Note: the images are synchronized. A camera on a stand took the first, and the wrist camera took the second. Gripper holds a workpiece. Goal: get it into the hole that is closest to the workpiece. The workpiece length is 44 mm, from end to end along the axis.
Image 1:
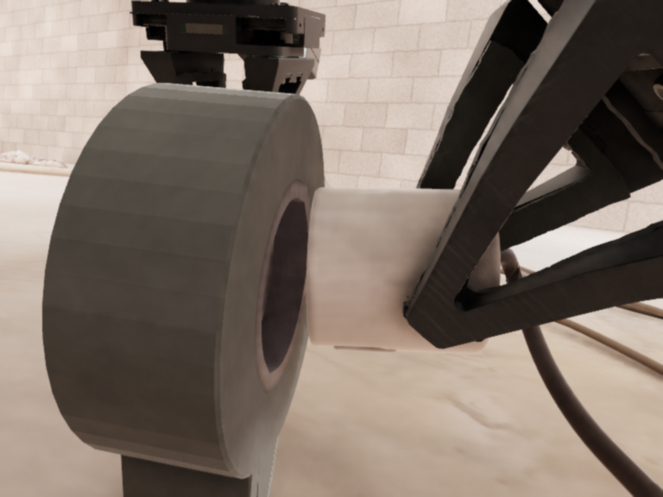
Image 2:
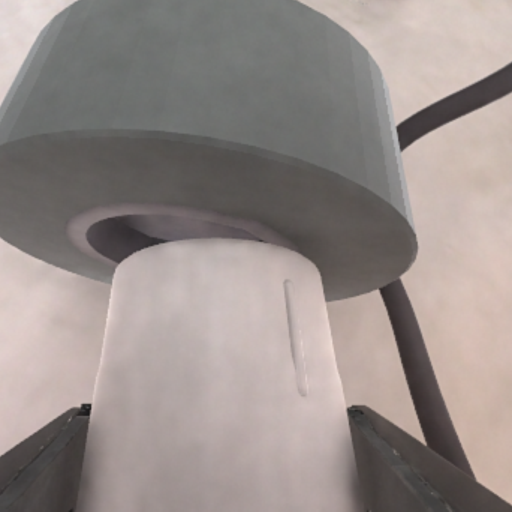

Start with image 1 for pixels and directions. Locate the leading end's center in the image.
[314, 266]
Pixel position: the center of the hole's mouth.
[288, 283]
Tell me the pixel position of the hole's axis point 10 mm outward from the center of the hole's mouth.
[326, 288]
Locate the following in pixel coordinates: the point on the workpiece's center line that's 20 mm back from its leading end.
[390, 268]
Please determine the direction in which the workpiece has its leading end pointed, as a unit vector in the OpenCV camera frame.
[-1.00, -0.03, 0.06]
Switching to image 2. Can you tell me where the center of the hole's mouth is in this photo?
[183, 255]
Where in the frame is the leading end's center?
[215, 278]
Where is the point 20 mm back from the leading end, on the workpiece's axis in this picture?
[217, 392]
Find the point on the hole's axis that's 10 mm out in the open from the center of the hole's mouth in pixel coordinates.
[176, 302]
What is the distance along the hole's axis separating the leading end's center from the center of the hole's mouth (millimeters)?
4.9
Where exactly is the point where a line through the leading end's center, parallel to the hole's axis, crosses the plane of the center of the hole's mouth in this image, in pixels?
[218, 255]
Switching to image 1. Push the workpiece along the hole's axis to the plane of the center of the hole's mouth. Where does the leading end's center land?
[296, 263]
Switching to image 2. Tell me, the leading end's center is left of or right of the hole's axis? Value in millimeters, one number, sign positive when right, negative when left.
+7.5
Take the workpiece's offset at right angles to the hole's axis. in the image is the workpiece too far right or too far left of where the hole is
too far right
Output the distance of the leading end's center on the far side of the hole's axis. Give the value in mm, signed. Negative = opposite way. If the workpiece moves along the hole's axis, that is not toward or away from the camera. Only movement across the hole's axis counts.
-3.5
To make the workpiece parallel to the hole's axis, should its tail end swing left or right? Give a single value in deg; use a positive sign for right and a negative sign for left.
-6
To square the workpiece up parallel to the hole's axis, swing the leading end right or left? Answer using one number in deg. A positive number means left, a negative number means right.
-6
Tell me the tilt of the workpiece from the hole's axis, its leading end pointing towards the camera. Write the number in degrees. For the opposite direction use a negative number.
-5
